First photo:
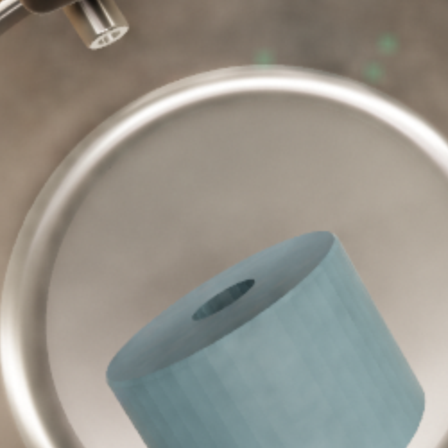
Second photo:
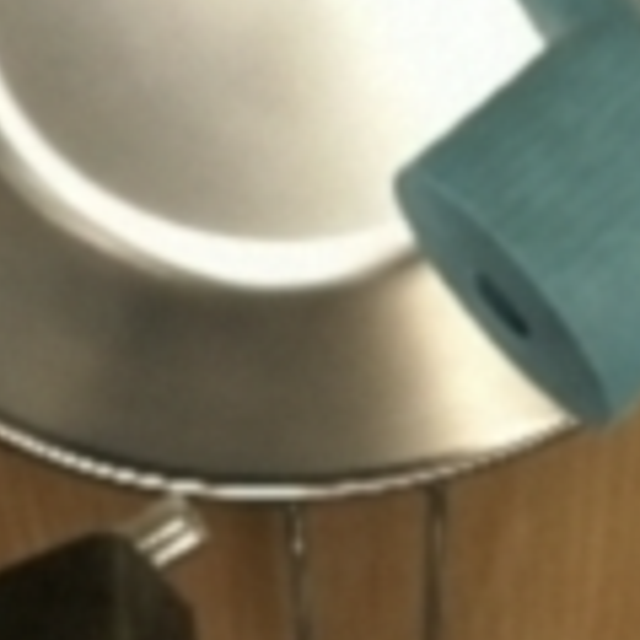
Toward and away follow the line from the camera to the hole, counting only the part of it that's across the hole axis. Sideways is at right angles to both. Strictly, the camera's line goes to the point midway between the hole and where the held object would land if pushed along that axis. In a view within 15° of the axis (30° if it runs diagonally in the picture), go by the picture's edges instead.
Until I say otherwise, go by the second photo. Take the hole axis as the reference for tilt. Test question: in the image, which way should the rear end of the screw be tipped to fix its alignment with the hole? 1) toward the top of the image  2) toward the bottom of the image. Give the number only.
2
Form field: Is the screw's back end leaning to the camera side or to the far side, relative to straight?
The back end leans 7° to the far side.
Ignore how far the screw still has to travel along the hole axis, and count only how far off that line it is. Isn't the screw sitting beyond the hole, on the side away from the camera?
No
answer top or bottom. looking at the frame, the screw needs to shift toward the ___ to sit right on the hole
bottom
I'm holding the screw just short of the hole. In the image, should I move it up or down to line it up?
down
